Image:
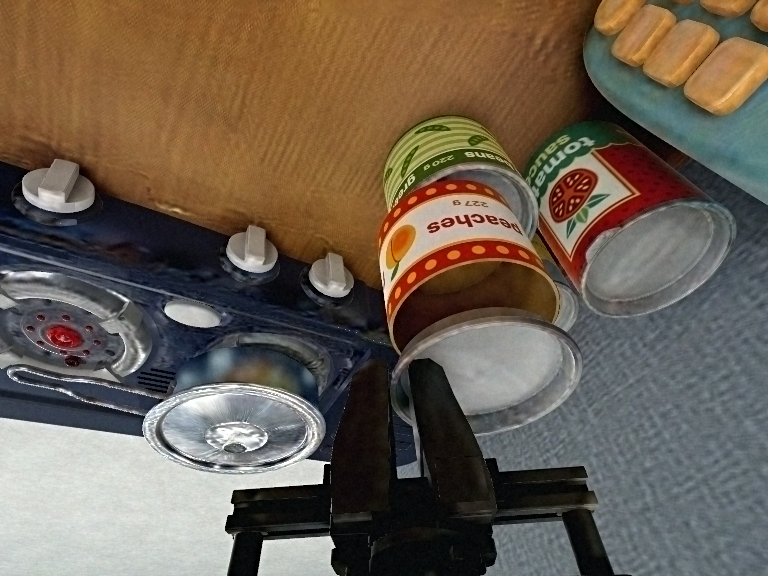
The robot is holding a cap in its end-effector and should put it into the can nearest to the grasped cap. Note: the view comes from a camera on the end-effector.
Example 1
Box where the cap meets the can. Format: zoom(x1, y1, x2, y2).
zoom(290, 130, 620, 460)
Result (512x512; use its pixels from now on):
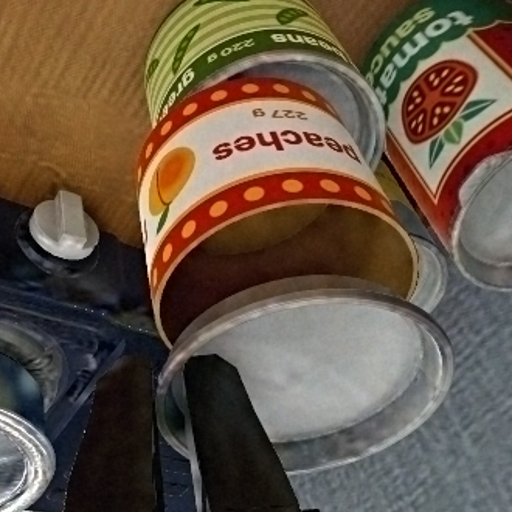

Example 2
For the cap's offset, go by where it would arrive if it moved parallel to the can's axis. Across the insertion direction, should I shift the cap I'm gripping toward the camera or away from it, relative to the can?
I should shift it toward the camera.

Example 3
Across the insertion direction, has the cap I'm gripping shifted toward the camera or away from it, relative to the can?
It has shifted away from the camera.

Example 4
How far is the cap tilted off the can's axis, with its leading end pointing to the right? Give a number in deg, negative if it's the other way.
1.5

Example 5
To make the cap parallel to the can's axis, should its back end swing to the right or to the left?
right

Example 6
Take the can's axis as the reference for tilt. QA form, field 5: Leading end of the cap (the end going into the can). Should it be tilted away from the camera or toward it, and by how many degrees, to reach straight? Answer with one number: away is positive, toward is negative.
-1.8°
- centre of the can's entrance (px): (285, 300)
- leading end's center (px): (293, 366)
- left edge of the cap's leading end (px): (170, 399)
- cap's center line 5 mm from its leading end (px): (298, 384)
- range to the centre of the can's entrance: 16.7 cm
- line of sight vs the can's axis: 50.7°
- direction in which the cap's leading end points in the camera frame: [-0.06, -0.67, 0.74]
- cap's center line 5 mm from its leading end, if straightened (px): (299, 384)
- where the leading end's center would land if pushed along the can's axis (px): (275, 311)
